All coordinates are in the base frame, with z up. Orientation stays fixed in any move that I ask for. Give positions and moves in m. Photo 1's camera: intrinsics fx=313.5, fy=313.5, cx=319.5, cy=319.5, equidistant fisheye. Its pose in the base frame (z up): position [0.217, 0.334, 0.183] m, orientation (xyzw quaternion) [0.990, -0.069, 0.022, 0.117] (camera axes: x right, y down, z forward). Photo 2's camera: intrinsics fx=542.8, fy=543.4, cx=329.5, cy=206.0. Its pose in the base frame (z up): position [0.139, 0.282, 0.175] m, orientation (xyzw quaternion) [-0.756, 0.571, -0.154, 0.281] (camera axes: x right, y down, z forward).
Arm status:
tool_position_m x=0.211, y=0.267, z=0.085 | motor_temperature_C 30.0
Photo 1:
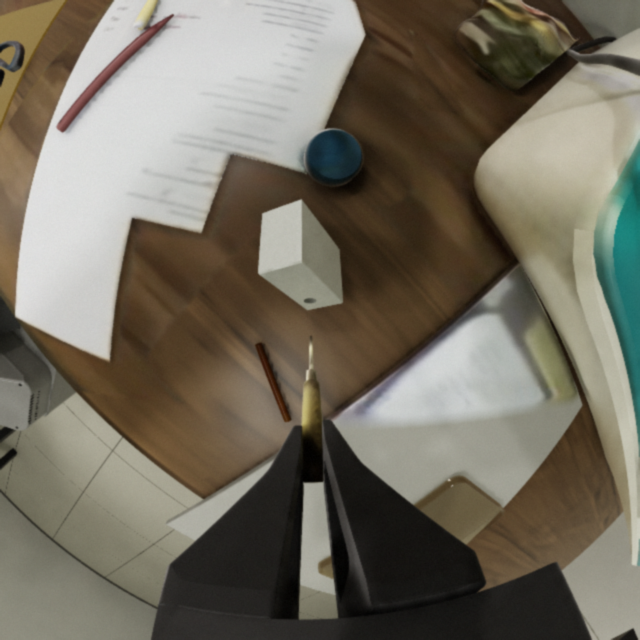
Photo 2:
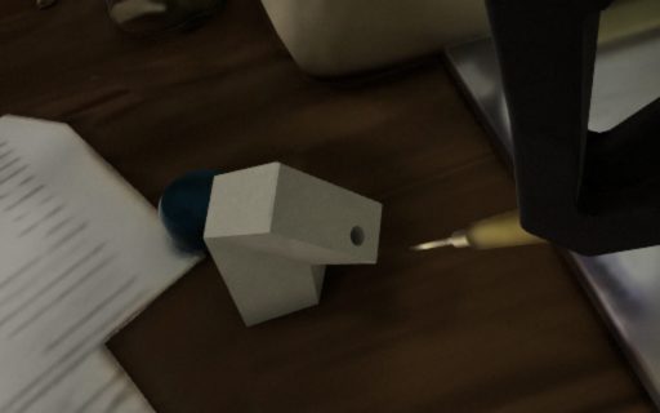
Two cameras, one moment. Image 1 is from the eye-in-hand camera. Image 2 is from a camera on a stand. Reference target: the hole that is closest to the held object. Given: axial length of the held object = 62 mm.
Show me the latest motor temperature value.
30.0 C
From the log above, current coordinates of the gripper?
x=0.211, y=0.267, z=0.085
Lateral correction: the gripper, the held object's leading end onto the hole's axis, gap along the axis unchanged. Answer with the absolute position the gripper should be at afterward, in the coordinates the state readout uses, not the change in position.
x=0.211, y=0.271, z=0.091
